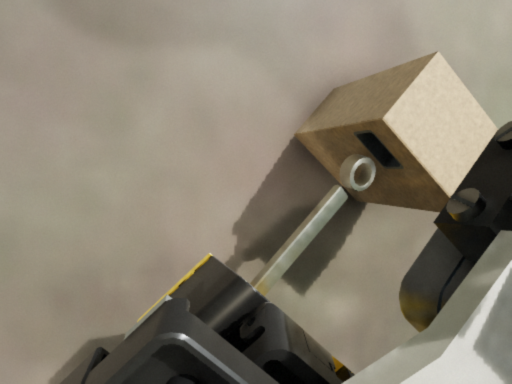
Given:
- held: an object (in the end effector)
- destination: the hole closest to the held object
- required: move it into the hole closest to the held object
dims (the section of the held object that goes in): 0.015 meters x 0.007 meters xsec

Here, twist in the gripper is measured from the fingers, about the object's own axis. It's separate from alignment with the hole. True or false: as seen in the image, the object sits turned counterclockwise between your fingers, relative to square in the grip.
False

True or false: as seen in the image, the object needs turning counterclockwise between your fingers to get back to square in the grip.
True

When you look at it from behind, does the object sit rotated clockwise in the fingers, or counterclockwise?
clockwise

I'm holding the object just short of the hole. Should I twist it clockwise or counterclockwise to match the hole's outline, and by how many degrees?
Counterclockwise, 18 degrees.
